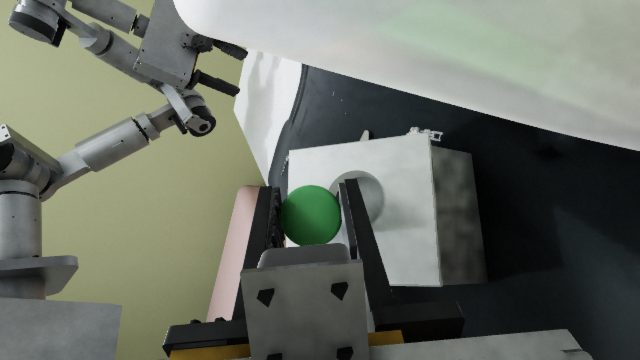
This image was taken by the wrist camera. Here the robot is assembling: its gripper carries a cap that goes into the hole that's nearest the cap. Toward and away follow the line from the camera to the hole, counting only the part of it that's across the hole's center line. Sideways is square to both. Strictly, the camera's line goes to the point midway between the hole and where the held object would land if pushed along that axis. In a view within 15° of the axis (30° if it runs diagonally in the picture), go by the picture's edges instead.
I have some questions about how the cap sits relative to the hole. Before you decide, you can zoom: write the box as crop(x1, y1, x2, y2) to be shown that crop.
crop(230, 100, 430, 300)
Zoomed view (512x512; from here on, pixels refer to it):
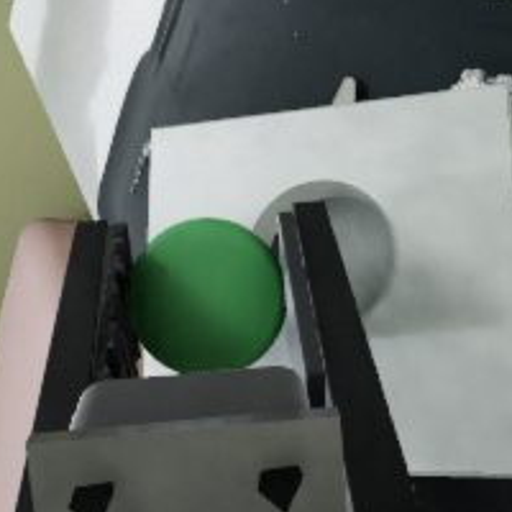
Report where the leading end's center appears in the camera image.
(211, 288)
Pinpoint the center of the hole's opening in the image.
(318, 253)
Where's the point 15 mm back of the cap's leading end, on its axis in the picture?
(208, 294)
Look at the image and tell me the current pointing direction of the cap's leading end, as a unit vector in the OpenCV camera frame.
[0.01, 0.02, 1.00]
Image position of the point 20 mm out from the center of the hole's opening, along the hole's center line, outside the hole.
(293, 235)
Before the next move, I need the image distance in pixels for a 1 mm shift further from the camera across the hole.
4.1
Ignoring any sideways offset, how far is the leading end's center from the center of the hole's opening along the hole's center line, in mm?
10.5 mm
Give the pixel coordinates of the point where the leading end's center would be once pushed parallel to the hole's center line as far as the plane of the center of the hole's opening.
(227, 295)
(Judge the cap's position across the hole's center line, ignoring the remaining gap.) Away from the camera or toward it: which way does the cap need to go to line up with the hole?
toward
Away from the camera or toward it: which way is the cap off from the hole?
away
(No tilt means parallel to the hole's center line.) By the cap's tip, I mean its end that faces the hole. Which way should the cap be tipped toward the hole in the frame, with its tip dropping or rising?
dropping
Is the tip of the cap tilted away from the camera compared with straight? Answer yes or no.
yes
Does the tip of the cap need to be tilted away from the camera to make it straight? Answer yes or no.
no
